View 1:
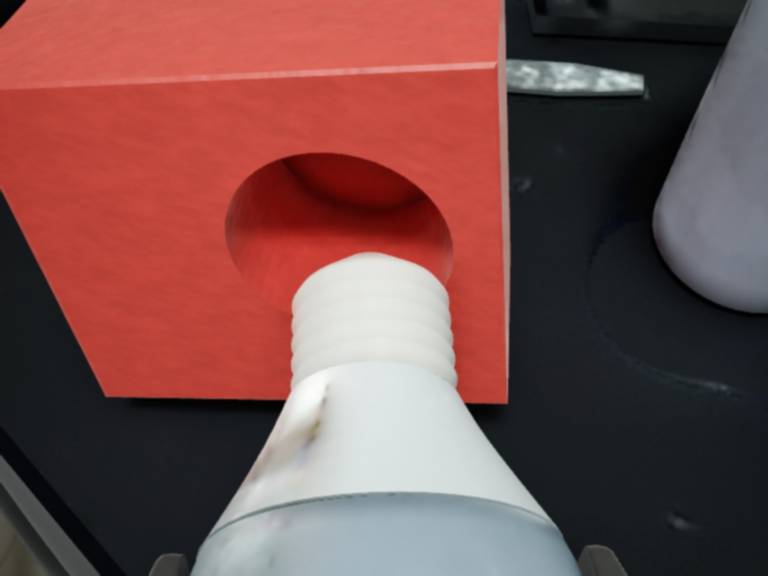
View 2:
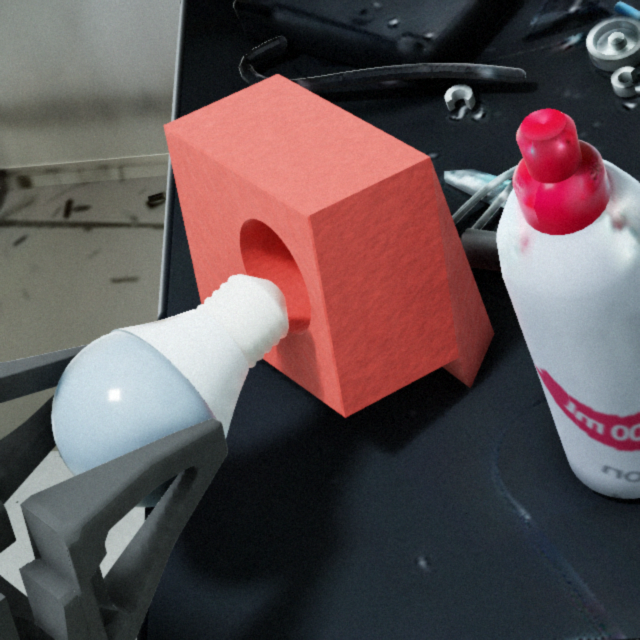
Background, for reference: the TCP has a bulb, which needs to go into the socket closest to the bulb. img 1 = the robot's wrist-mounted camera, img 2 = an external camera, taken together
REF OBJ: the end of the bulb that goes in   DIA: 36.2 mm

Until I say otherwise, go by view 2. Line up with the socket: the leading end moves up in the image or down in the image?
up
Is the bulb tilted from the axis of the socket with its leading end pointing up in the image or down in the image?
up
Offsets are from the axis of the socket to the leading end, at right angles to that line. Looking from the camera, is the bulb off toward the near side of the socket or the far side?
Near side
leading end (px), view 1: (369,269)
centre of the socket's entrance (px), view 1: (337,249)
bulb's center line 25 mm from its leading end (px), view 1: (374,401)
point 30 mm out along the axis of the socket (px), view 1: (307,380)
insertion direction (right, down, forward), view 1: [0.12, -0.68, 0.72]
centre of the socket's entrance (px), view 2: (274,276)
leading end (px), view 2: (274,291)
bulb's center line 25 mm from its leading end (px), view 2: (219,342)
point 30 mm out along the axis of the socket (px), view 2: (196,315)
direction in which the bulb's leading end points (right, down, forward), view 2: [0.68, -0.64, 0.37]
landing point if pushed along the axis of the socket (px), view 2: (285,286)
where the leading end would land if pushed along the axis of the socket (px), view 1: (372,252)
